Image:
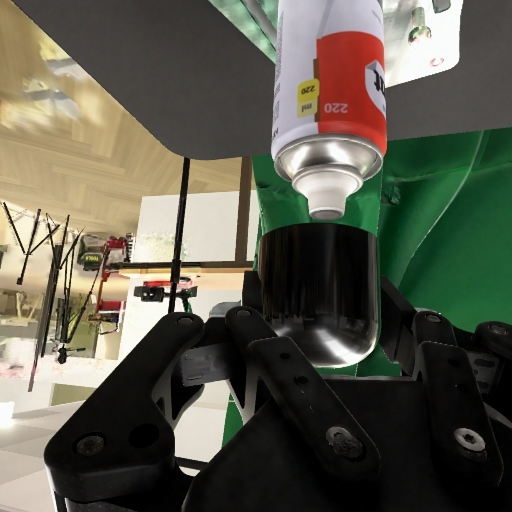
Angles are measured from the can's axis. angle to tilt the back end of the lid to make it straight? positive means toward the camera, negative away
-5°

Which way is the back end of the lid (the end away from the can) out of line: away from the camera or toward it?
Toward it

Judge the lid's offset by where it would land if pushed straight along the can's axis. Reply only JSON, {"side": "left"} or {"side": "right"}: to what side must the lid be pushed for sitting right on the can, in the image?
{"side": "right"}

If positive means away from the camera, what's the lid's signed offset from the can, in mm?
+3.5 mm

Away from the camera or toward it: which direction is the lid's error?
Away from the camera.
